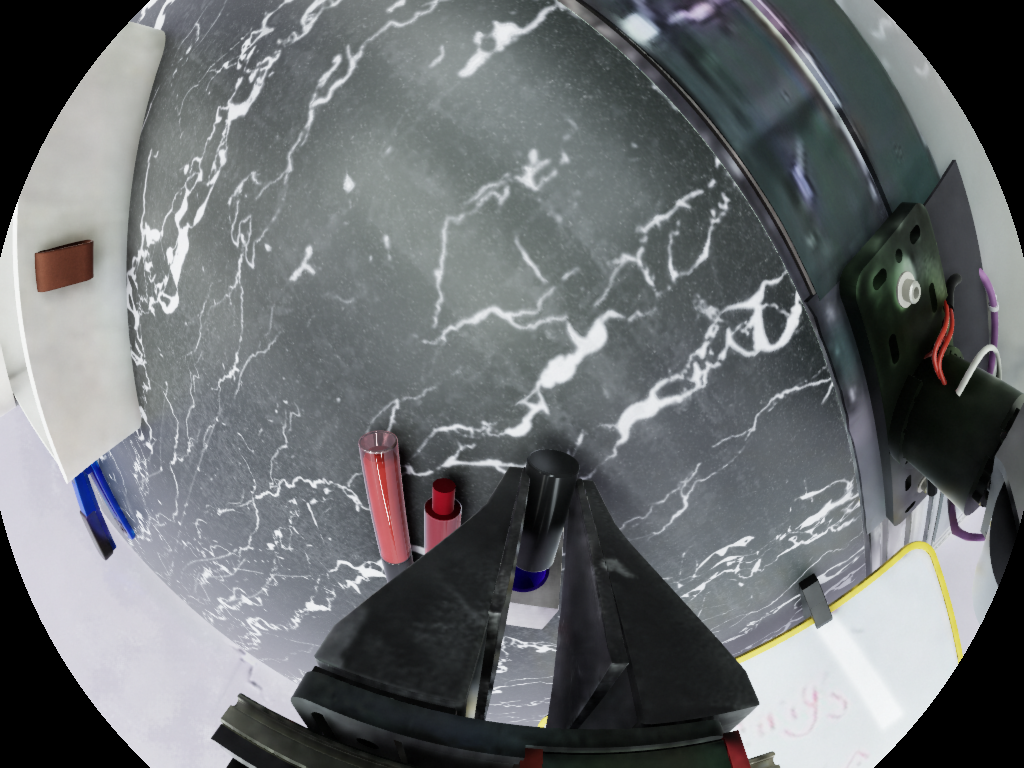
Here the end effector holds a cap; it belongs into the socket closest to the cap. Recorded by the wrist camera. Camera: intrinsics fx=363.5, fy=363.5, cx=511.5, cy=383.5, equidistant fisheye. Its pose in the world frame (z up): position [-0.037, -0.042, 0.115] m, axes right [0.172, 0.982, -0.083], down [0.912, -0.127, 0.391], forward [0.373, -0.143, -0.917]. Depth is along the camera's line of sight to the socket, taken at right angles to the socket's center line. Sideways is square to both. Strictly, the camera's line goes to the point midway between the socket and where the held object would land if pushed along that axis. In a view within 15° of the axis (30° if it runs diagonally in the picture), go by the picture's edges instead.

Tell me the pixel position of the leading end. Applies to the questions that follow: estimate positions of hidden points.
[531, 556]
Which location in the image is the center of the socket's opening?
[522, 566]
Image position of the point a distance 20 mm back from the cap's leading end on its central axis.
[542, 513]
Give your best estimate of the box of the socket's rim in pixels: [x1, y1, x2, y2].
[497, 545, 546, 589]
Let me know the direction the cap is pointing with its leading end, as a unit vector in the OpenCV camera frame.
[-0.14, 0.94, 0.31]
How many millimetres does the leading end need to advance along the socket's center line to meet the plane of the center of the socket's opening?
10 mm
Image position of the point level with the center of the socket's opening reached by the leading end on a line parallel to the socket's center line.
[526, 567]
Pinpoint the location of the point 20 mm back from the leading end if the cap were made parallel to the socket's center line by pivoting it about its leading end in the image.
[543, 529]
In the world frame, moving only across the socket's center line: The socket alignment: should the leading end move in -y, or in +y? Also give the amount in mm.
2 mm -y
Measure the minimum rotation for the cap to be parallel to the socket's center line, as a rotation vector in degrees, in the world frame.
[6, 18, -2]
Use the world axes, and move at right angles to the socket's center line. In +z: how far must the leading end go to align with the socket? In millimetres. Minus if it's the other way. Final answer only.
0
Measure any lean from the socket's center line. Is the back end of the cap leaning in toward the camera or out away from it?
away
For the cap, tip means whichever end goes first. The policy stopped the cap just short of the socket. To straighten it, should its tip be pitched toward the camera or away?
Its tip should be pitched away from the camera.
